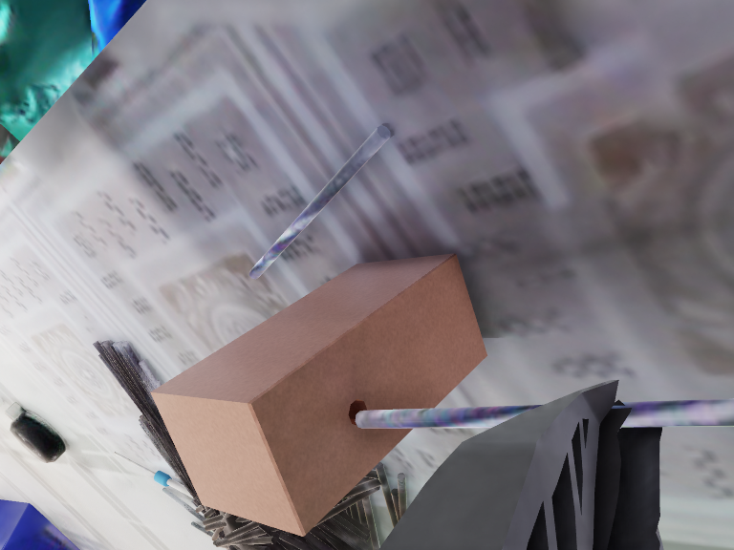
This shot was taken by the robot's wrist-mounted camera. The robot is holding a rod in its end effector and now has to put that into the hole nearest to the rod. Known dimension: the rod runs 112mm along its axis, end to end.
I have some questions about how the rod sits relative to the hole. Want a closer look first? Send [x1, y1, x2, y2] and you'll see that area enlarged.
[330, 340, 460, 470]
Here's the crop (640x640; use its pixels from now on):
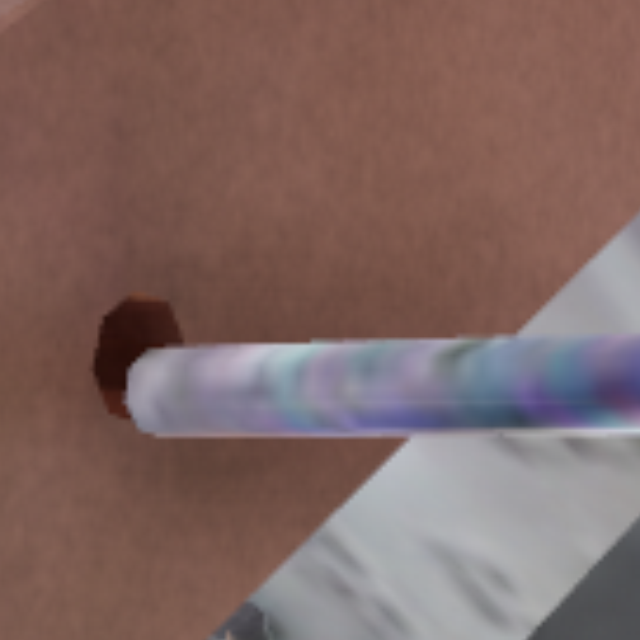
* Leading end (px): (156, 392)
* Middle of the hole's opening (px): (139, 357)
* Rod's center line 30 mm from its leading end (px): (594, 384)
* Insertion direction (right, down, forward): [-0.72, 0.06, 0.69]
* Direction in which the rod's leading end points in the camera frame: [-0.71, 0.16, 0.69]
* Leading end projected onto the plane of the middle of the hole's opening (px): (134, 389)
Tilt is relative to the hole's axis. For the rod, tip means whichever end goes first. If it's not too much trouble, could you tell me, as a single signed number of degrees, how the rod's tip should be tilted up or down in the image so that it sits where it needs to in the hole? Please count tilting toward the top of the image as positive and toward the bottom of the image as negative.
+5.4°
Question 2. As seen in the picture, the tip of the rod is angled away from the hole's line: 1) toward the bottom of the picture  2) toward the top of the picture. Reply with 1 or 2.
1
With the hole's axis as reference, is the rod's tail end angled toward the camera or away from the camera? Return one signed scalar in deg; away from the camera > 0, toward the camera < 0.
-1.8
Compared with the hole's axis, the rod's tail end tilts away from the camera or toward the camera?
Toward
